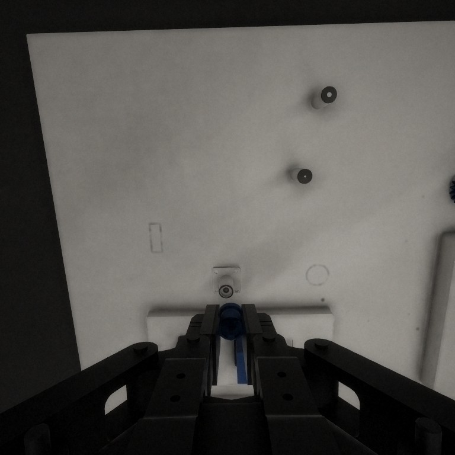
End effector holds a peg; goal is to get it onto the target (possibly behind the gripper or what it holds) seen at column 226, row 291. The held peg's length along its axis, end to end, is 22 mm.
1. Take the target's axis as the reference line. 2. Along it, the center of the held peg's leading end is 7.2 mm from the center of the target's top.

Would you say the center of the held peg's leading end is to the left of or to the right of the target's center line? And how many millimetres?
2.7 mm right
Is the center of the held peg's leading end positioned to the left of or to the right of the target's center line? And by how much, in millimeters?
2.7 mm right
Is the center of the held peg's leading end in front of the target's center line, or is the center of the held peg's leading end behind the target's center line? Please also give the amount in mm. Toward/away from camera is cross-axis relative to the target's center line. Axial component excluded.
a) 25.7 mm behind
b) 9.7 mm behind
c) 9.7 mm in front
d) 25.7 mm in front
b
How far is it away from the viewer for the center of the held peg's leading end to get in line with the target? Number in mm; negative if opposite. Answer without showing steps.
-9.7
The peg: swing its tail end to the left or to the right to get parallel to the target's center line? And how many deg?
0 deg
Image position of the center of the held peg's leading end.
x=230, y=313
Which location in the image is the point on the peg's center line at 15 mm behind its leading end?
x=231, y=329
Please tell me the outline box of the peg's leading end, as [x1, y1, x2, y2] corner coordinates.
[217, 302, 243, 325]
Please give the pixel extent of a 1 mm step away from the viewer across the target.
1.6
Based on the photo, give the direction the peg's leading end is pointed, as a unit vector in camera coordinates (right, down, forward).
[0.00, -0.22, 0.98]
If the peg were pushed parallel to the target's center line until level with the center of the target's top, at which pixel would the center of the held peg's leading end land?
x=230, y=307
